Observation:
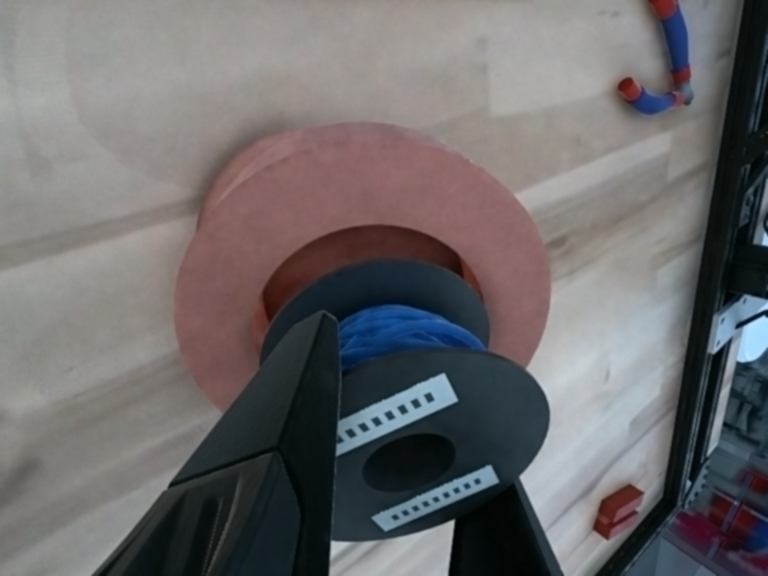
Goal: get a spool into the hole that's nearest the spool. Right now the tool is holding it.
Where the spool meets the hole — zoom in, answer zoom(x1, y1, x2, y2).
zoom(190, 160, 580, 550)
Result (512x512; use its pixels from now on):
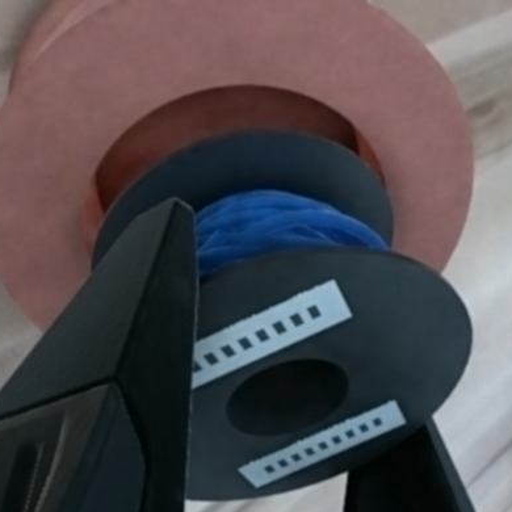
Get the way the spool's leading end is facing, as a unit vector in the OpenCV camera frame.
[-0.21, -0.55, 0.81]
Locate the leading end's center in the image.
(248, 259)
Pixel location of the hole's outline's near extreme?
(213, 87)
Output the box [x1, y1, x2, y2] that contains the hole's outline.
[83, 85, 386, 338]
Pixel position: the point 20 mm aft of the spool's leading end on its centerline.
(267, 327)
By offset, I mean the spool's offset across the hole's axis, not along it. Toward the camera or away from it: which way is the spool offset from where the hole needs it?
Away
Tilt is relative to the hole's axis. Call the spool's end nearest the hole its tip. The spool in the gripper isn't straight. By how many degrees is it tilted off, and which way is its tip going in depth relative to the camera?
6°, tip toward the camera
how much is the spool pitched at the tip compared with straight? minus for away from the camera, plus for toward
+6°
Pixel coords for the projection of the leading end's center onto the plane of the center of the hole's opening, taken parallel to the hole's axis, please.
(246, 245)
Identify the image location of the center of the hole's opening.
(240, 228)
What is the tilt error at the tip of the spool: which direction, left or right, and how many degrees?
Left, 4°
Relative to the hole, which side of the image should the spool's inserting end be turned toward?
Right
